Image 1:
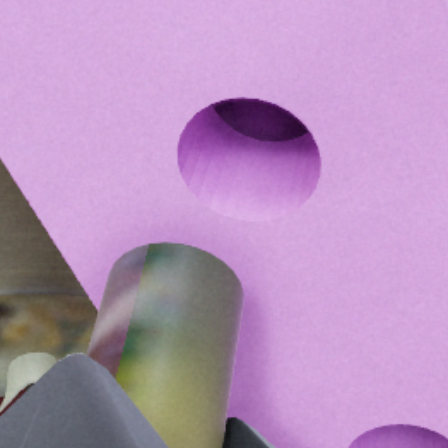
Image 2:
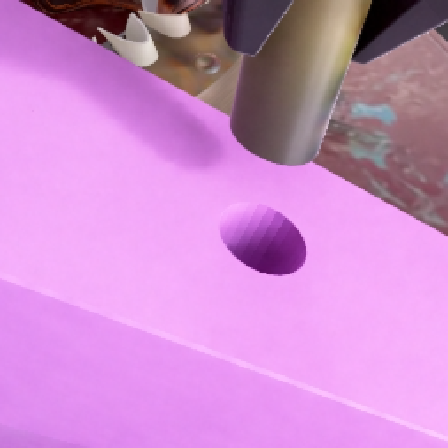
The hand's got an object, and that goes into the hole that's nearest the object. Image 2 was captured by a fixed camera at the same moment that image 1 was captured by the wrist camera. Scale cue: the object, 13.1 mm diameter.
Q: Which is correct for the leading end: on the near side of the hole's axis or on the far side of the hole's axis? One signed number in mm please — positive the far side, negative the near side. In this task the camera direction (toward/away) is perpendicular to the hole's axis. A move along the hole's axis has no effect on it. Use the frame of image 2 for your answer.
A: +7
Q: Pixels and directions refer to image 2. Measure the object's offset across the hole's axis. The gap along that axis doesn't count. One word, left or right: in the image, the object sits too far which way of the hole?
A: left
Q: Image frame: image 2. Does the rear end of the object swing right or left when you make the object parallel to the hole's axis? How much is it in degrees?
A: 9° right
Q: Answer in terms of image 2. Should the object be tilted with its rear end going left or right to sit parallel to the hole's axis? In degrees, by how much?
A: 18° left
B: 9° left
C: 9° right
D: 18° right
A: C
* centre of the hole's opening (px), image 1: (248,161)
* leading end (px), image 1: (176,289)
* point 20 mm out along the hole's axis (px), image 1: (213,285)
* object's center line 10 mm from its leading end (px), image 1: (158,372)
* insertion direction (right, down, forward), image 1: [0.18, -0.56, 0.81]
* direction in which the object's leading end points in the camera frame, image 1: [0.14, -0.69, 0.71]
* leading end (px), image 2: (275,136)
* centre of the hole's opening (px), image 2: (264,237)
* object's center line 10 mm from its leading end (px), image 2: (292,72)
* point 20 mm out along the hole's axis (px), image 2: (320,140)
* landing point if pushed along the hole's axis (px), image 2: (246,193)
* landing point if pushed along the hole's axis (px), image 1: (199,218)
